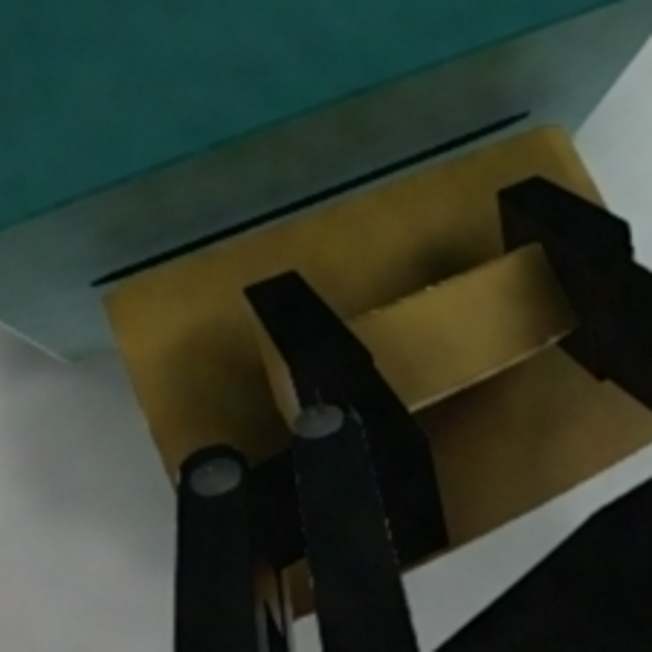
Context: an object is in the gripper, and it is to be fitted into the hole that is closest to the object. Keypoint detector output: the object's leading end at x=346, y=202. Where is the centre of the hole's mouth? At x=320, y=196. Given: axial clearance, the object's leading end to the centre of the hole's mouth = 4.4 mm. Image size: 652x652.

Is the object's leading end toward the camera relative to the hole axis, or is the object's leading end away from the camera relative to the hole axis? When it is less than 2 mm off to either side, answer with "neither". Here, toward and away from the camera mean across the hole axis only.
toward
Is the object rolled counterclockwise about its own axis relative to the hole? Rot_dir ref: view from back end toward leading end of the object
no
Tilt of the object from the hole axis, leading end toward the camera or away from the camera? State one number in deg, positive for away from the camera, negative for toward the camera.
1
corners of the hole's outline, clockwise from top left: x=87, y=281, x=533, y=107, x=525, y=120, x=94, y=289
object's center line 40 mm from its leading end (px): x=472, y=472
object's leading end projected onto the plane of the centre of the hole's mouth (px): x=333, y=174
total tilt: 1°
